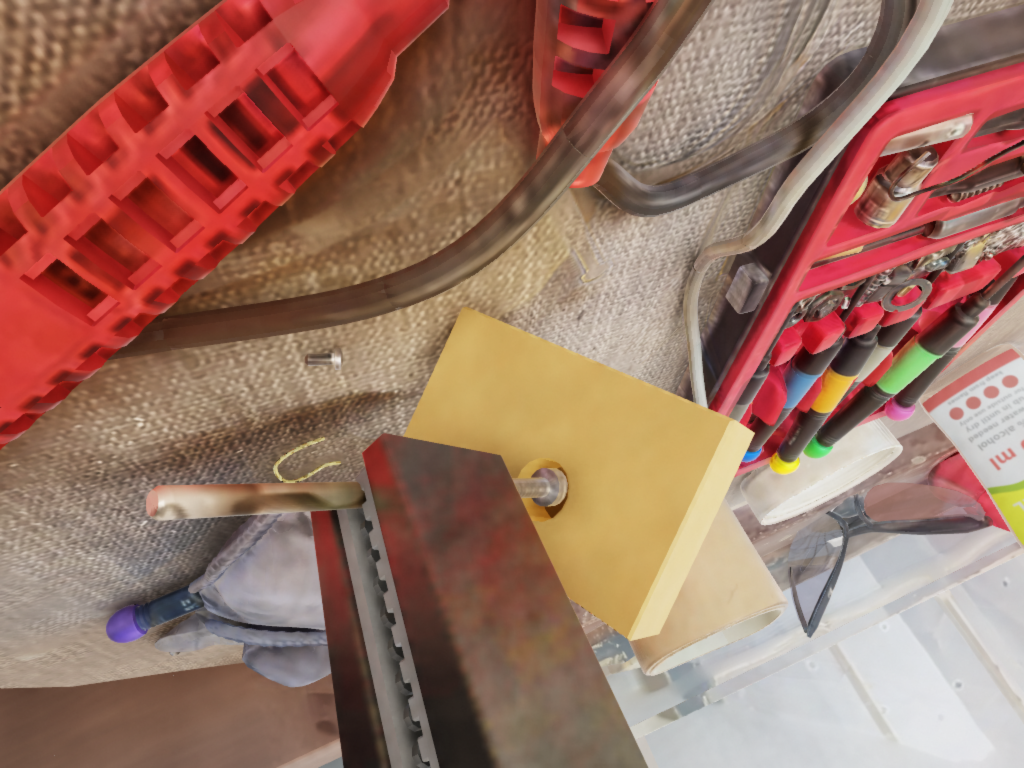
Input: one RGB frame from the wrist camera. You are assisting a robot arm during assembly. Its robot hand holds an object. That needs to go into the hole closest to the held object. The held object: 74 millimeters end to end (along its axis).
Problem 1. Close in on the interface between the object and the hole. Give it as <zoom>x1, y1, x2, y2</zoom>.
<zoom>470, 400, 660, 590</zoom>
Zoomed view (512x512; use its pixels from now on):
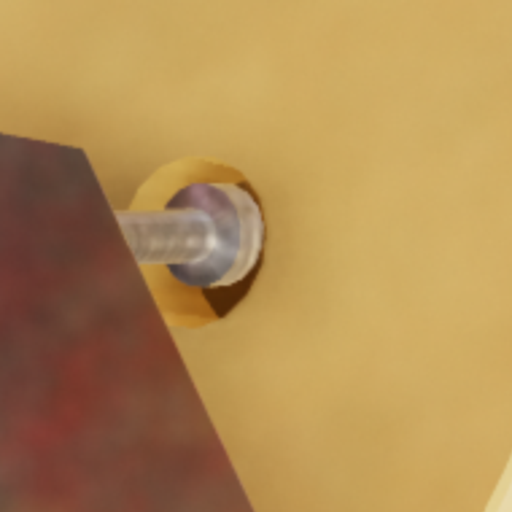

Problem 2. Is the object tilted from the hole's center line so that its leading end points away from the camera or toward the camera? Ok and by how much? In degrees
toward, 4°

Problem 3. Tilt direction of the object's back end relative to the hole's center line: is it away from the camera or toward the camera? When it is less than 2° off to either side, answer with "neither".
away

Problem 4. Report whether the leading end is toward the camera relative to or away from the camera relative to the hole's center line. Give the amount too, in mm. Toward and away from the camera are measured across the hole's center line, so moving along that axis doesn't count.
toward, 6 mm

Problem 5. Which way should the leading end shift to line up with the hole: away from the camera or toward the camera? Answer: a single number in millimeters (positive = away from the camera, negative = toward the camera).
6

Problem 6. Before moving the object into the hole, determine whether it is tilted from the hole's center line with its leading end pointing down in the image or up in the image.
up

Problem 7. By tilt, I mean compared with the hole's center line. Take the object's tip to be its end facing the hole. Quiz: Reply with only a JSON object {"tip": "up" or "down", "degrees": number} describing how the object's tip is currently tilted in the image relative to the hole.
{"tip": "up", "degrees": 7}

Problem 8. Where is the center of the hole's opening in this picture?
[192, 241]

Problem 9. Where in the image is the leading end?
[229, 233]

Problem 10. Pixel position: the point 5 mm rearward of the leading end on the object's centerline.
[187, 235]

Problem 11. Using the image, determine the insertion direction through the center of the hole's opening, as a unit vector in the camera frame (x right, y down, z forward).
[0.54, 0.22, 0.82]

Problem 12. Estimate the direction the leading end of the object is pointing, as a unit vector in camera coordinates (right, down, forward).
[0.62, 0.10, 0.78]

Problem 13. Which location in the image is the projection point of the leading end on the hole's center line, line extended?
[149, 233]

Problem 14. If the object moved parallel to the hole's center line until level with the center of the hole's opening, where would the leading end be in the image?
[270, 241]

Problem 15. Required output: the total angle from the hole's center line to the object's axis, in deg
9°
